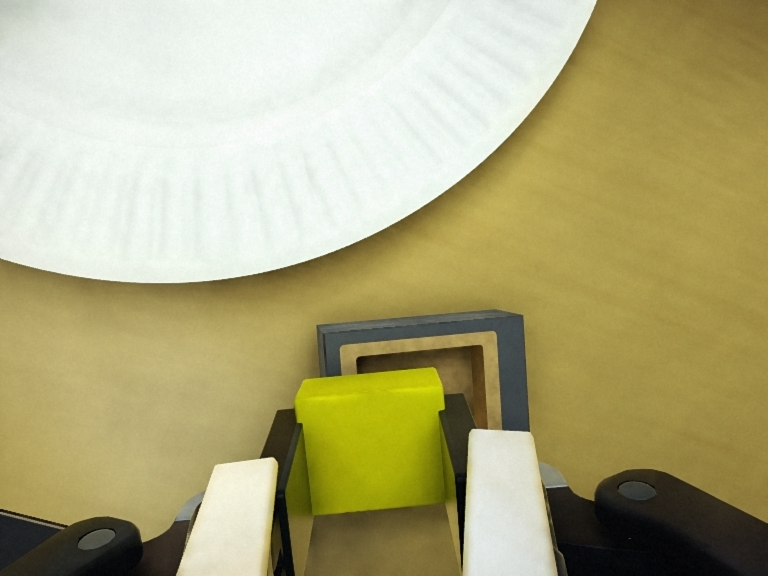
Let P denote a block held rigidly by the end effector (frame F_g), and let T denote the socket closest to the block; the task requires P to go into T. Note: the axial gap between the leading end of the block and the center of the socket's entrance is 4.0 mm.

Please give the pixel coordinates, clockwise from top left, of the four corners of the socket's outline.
(355, 356), (482, 344), (489, 449), (363, 465)

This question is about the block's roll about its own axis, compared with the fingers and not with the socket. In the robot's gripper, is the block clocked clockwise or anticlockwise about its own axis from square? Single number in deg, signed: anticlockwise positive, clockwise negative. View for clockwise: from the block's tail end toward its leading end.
0

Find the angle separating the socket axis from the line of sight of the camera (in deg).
19°

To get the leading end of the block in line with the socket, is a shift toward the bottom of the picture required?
no

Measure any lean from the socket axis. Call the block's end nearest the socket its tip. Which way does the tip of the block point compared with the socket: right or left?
Right

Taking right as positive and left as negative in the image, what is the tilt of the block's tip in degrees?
10°

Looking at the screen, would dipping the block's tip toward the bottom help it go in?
Yes

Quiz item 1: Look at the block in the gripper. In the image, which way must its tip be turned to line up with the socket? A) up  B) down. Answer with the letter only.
B

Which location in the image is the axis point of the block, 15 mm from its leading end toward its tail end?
(374, 448)

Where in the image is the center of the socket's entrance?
(424, 403)

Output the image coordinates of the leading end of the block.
(374, 426)

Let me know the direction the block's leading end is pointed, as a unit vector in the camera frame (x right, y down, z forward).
[-0.01, -0.10, 0.99]

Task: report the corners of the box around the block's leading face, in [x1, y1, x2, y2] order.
[302, 366, 444, 484]

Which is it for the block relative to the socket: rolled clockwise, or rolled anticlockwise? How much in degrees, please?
anticlockwise, 2°

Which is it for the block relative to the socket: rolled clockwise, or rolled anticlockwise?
anticlockwise

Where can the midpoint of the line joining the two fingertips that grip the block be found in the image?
(375, 441)

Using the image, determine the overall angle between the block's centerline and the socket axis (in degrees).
10°
